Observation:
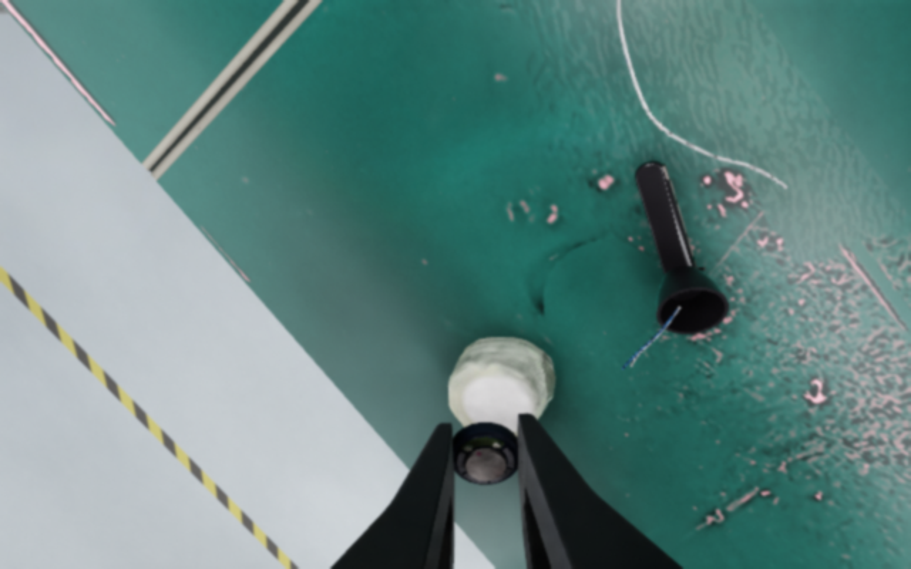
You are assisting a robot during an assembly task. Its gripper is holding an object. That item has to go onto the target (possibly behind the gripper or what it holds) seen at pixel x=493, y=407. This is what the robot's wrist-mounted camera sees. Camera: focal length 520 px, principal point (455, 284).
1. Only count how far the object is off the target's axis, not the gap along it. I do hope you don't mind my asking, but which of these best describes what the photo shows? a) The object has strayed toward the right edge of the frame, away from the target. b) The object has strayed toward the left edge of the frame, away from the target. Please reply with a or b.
a

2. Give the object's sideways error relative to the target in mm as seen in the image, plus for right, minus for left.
+1 mm

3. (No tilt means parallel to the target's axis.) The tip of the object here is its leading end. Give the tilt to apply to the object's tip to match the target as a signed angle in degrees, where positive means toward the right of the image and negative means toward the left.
+13°

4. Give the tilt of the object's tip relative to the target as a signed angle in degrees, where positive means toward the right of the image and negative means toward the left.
-13°

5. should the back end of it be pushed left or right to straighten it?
left

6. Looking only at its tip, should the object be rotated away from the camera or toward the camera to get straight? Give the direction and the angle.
Toward the camera, 3°

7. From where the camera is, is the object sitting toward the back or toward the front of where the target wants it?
back
